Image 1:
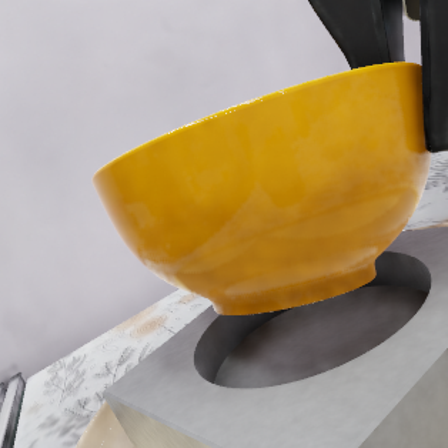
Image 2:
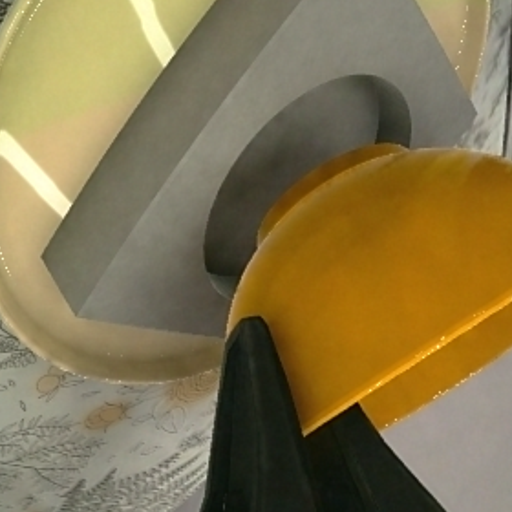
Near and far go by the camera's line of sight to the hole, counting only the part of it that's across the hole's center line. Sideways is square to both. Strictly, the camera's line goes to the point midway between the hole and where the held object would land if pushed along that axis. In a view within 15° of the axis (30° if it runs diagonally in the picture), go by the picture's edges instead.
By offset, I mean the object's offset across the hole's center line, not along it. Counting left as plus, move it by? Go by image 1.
1 mm
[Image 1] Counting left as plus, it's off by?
-1 mm
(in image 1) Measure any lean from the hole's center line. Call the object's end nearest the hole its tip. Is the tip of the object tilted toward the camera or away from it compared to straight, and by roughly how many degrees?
Toward the camera, 12°
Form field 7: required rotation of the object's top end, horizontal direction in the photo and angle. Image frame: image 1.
Left, 11°
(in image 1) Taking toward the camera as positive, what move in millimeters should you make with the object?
-5 mm
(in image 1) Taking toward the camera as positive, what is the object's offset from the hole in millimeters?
5 mm
